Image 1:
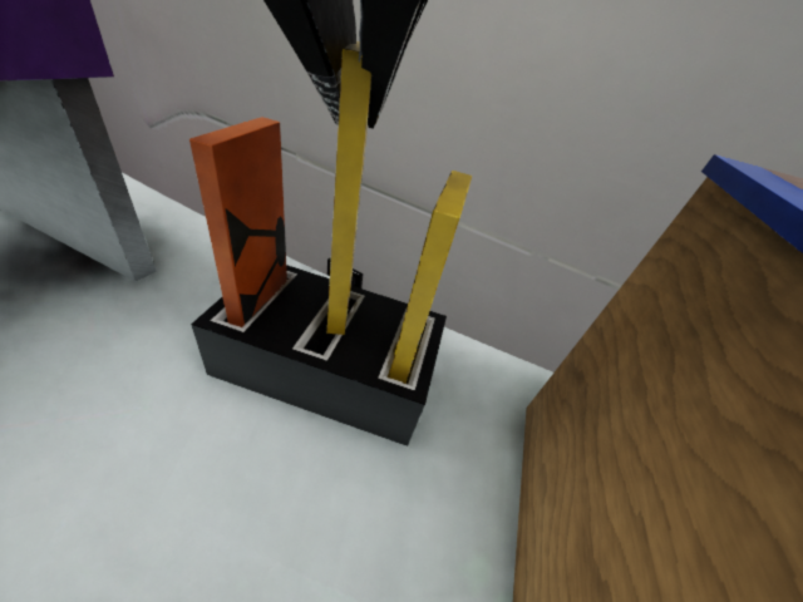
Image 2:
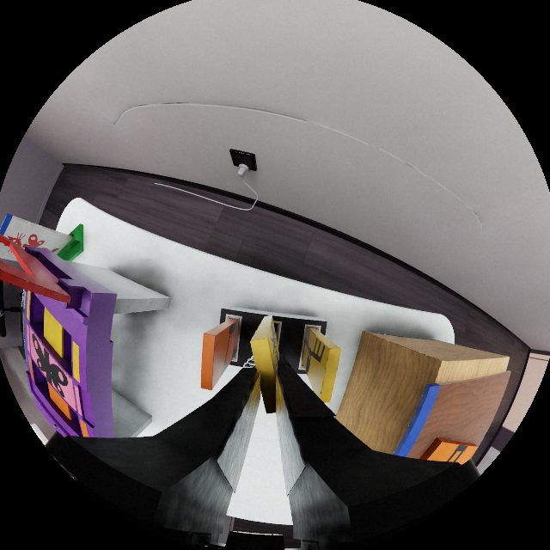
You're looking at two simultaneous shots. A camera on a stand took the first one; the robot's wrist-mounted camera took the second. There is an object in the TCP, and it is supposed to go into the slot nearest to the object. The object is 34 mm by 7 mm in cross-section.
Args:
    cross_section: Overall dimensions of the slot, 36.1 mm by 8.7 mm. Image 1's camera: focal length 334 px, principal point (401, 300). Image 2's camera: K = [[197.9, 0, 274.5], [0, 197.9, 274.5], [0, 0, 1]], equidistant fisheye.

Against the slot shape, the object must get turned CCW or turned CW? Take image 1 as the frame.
CW
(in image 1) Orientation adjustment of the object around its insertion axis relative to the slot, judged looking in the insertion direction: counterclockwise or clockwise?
clockwise
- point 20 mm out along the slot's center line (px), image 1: (335, 282)
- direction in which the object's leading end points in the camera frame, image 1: [-0.18, 0.76, 0.63]
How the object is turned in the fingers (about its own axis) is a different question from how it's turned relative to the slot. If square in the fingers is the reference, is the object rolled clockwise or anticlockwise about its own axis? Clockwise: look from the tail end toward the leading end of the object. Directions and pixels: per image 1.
anticlockwise
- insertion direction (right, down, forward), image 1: [-0.18, 0.75, 0.64]
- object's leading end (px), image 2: (271, 335)
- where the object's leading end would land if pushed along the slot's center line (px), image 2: (271, 335)
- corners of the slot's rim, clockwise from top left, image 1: (338, 290), (359, 296), (325, 355), (299, 346)
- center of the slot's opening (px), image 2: (270, 344)
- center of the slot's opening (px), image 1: (332, 319)
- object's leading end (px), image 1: (340, 306)
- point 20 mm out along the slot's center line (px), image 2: (270, 350)
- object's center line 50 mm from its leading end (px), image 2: (270, 351)
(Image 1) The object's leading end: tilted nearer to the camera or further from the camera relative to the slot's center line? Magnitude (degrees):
nearer, 1°
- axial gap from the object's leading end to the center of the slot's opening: 0.6 mm
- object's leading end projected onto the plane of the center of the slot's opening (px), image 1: (339, 307)
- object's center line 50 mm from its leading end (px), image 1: (349, 197)
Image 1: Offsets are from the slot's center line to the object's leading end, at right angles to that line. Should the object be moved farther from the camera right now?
No
